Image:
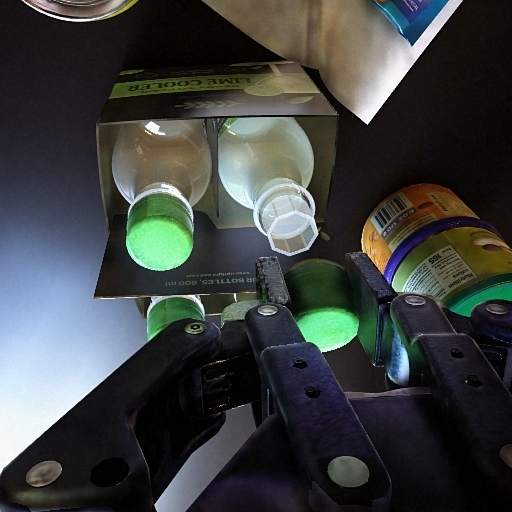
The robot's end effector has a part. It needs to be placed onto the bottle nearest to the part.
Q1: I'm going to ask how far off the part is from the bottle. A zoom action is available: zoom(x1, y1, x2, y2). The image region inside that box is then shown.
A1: zoom(200, 160, 400, 360)
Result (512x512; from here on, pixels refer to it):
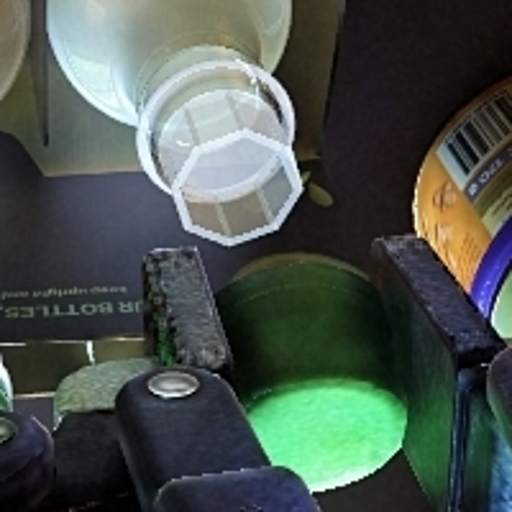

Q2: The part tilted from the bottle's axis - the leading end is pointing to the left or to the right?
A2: Right

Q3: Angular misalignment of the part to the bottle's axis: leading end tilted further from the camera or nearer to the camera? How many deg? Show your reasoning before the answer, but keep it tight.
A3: Leading end at (288, 329)
10 mm back along its center line: (301, 390)
If it were straight, that would be at (306, 378)
The difference has a component of 11.6 px further from the camera
At about 6.03 px/mm, that's 11.6 / 6.03 = 1.9 mm
Its rear end leans asin(1.9 / 10) = 11° that way, so its leading end points nearer to the camera
Final answer: Nearer, 11°

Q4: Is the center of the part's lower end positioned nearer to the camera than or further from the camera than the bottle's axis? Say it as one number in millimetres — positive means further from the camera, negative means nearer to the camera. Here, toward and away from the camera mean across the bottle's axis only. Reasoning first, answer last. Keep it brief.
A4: Leading end at (288, 329), bottle at (237, 188)
Gap along the axis ≈ 36.4 mm
Pushed straight on, it lands at (234, 187)
Its miss has a component of 2.1 px nearer to the camera
Scale that way ≈ 5.47 px/mm
Offset = 2.1 / 5.47 = 0.4 mm
Final answer: -0.4
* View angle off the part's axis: 51°
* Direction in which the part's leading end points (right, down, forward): [-0.08, -0.72, 0.69]
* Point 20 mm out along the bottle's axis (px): (264, 261)
